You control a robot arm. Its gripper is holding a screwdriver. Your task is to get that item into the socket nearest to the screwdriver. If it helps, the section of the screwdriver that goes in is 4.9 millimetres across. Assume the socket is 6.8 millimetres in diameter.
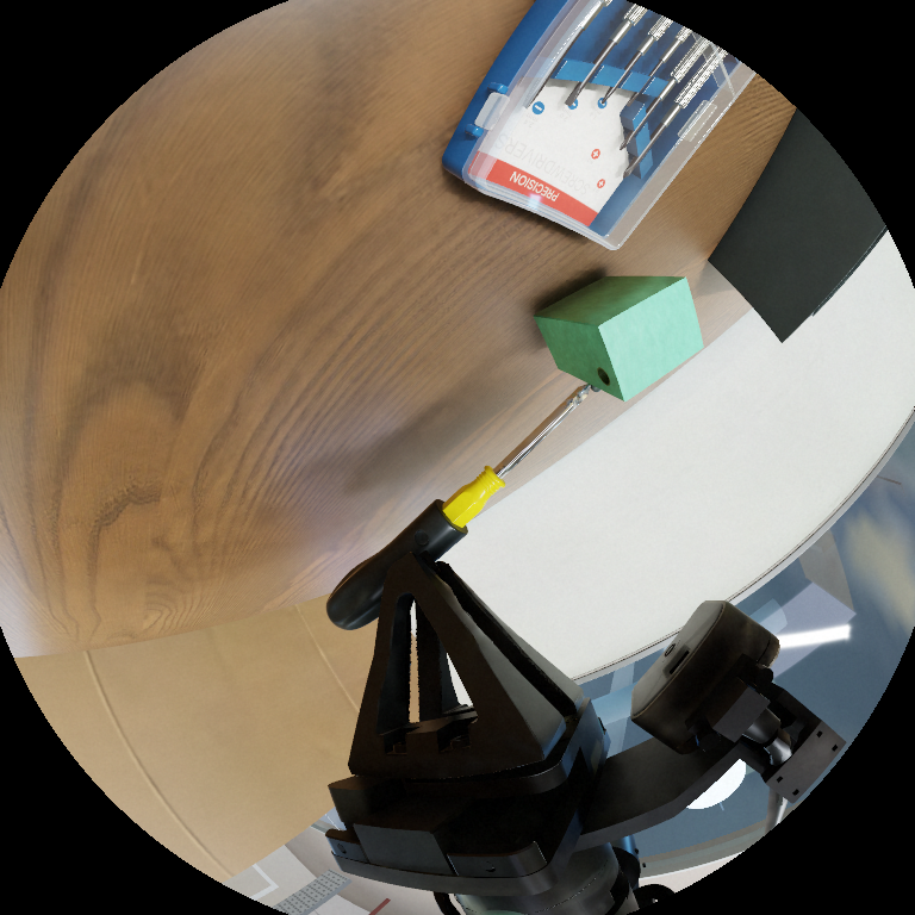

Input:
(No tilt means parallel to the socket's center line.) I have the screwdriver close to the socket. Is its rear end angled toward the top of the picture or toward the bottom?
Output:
Bottom
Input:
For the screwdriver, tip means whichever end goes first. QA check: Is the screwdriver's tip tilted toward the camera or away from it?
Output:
The tip is tilted 5° toward the camera.
